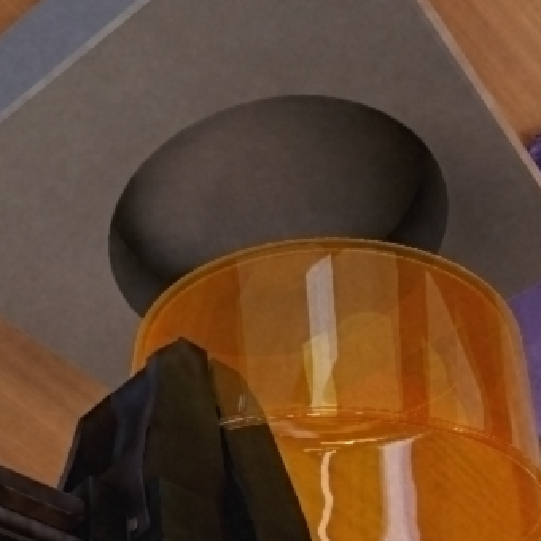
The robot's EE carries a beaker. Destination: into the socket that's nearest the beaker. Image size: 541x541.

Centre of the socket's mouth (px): (280, 243)
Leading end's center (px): (325, 352)
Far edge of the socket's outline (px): (307, 350)
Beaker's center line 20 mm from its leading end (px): (326, 435)
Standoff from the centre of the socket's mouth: 40.1 mm
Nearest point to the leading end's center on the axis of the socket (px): (309, 367)
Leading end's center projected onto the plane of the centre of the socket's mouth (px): (294, 229)

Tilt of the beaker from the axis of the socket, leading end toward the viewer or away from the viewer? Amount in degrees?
6° toward

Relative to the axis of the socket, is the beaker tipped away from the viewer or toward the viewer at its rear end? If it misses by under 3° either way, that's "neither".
Away

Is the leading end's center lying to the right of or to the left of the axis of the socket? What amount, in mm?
4.1 mm right

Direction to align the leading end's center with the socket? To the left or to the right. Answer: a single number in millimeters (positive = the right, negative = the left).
-4.1

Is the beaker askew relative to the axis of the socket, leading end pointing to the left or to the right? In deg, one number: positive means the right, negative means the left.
11

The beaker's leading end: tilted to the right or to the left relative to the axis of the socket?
Right

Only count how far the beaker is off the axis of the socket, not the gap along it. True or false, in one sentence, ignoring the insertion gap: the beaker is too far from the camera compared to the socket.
False, it is not too far from the camera.

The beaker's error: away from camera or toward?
Toward the camera.
